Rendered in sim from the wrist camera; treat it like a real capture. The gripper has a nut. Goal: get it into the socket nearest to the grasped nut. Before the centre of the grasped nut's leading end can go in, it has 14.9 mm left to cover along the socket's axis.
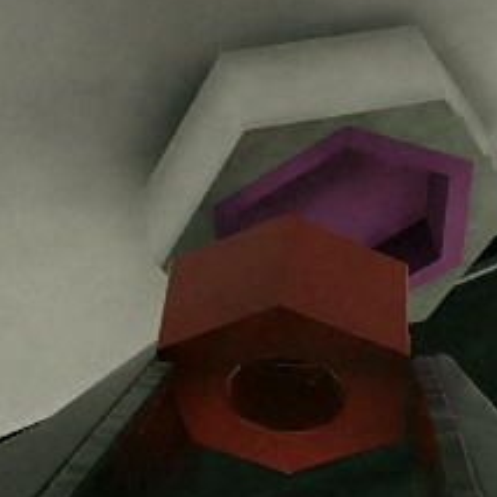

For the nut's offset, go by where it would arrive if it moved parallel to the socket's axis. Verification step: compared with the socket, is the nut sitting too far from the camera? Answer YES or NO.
NO
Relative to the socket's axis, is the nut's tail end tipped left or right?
Left
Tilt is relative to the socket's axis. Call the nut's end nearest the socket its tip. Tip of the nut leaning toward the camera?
No
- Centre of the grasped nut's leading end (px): [291, 305]
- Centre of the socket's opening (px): [345, 236]
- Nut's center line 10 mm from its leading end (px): [286, 369]
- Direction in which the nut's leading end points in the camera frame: [0.02, -0.73, 0.69]
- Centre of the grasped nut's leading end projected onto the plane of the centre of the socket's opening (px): [267, 220]
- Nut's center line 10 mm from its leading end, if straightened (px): [308, 369]
